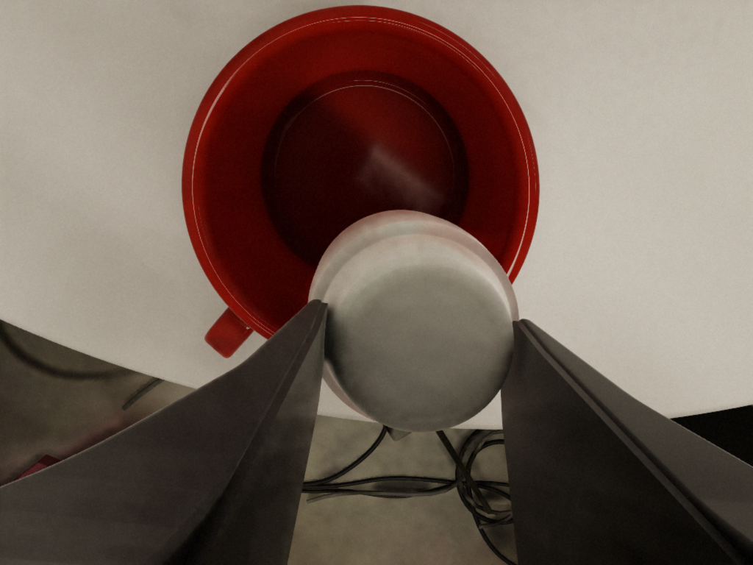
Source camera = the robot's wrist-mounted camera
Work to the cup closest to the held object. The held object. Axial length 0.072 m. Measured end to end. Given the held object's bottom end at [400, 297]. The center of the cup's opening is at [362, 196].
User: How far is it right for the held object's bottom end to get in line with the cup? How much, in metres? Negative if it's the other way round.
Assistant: -0.0096
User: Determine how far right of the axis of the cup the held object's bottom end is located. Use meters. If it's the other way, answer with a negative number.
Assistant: 0.0096
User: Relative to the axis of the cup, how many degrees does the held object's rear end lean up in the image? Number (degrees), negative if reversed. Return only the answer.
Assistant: 1
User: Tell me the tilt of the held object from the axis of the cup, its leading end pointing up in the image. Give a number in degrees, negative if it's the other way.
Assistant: -1
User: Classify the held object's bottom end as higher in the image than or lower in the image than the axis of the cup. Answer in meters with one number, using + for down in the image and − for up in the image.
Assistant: 0.0257
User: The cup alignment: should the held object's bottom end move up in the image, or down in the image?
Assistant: up
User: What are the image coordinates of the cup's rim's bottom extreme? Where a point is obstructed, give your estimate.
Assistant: [363, 352]
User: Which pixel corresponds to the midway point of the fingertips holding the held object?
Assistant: [411, 325]
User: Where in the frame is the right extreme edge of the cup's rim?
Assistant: [525, 196]
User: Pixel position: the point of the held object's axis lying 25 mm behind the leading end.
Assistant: [405, 320]
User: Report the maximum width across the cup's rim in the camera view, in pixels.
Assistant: 329 px
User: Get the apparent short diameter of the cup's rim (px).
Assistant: 320 px
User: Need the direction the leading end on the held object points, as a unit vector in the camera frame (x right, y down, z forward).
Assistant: [-0.01, -0.18, 0.98]
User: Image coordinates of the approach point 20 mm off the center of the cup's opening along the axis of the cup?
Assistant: [361, 203]
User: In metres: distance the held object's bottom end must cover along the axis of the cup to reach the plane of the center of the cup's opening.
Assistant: Unclear from nearly end-on: roughly 0.0000 to 0.0110 m. A side view would settle it.
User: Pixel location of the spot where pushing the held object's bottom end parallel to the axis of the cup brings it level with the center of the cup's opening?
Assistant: [399, 294]
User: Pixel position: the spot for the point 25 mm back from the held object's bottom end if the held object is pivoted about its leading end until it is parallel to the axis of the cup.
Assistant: [404, 323]
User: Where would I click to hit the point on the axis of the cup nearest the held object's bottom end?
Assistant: [362, 197]
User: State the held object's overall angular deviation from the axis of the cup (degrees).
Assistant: 1 deg
